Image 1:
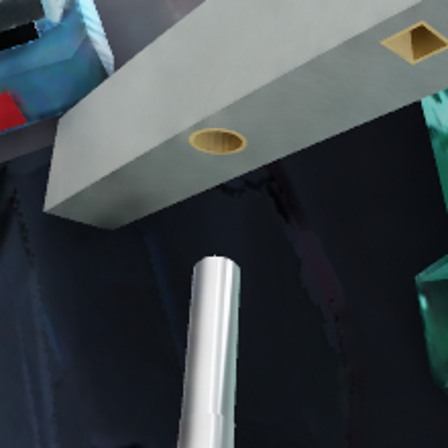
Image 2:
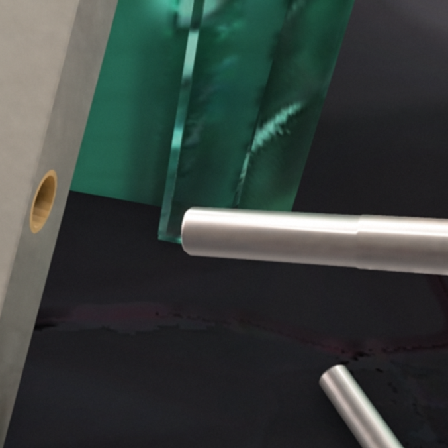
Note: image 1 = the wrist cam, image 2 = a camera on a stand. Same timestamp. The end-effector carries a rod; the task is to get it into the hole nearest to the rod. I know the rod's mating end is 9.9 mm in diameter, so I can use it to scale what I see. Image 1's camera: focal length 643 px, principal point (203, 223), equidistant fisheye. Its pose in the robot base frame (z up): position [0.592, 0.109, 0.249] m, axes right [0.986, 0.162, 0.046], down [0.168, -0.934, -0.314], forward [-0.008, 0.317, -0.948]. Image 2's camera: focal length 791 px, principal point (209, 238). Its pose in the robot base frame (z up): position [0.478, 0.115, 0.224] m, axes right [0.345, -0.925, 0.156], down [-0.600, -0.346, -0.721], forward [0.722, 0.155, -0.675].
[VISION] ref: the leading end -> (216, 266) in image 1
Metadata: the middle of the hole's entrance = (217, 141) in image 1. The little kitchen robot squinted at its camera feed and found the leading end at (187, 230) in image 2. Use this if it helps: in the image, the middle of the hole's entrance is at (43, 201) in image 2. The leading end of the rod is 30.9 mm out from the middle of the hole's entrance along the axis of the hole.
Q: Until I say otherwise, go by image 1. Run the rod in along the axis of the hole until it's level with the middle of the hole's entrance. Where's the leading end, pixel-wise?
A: (225, 137)

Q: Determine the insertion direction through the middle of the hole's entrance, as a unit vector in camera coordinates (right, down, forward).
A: [0.07, -0.95, 0.32]

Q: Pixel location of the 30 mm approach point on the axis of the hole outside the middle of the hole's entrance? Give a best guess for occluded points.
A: (209, 265)

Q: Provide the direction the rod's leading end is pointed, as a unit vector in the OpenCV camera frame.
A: [0.06, -0.81, 0.59]

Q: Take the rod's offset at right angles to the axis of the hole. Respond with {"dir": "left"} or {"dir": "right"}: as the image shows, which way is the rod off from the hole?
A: {"dir": "right"}

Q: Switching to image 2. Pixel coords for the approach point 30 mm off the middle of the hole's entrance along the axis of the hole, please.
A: (179, 243)

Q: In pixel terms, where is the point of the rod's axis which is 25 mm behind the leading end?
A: (308, 238)

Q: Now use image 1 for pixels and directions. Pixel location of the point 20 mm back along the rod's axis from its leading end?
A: (211, 351)

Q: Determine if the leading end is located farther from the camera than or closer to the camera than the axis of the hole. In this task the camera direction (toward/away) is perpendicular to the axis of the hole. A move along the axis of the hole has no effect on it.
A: closer

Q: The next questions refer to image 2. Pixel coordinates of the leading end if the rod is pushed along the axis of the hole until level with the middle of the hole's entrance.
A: (47, 188)

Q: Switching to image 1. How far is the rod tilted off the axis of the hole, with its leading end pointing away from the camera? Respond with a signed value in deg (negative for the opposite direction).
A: +18

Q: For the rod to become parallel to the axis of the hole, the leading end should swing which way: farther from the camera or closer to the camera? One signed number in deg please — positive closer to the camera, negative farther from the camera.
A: +18
